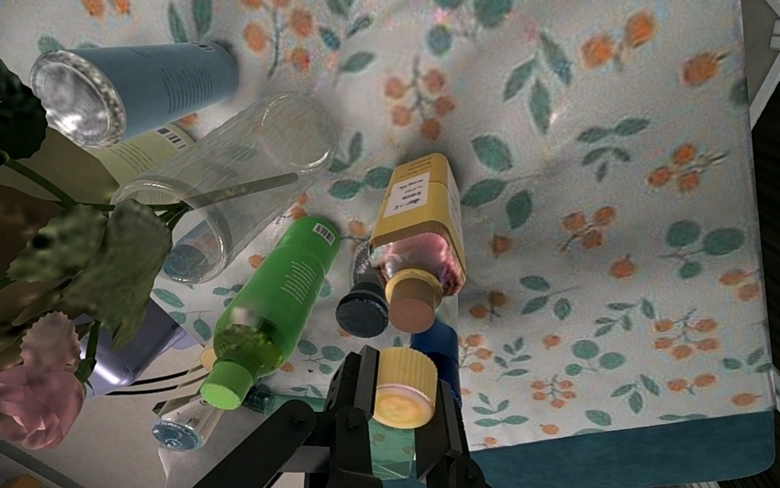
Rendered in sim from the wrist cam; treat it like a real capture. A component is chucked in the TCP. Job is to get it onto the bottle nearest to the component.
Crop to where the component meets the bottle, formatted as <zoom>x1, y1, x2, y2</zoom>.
<zoom>250, 240, 470, 460</zoom>
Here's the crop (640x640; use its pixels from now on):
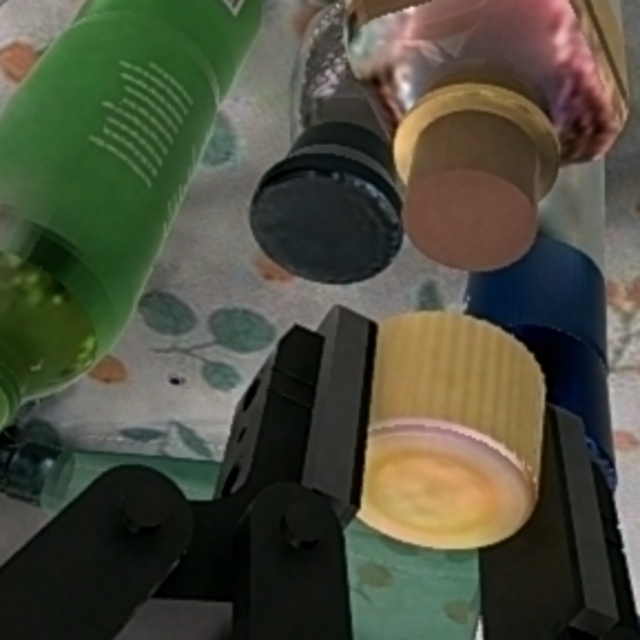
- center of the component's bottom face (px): (447, 377)
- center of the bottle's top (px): (468, 222)
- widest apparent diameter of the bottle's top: 137 px
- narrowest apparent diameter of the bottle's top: 100 px
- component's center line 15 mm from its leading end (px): (434, 463)
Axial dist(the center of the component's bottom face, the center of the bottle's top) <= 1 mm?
no
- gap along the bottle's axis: 0.0386 m
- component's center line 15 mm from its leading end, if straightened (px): (436, 462)
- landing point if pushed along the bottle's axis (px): (468, 209)
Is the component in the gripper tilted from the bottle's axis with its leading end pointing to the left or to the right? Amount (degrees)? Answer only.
right, 1°
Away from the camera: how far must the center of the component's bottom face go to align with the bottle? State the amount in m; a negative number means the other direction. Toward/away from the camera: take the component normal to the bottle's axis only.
0.0033
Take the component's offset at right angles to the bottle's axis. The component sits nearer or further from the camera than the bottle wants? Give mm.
Nearer, 3.3 mm.
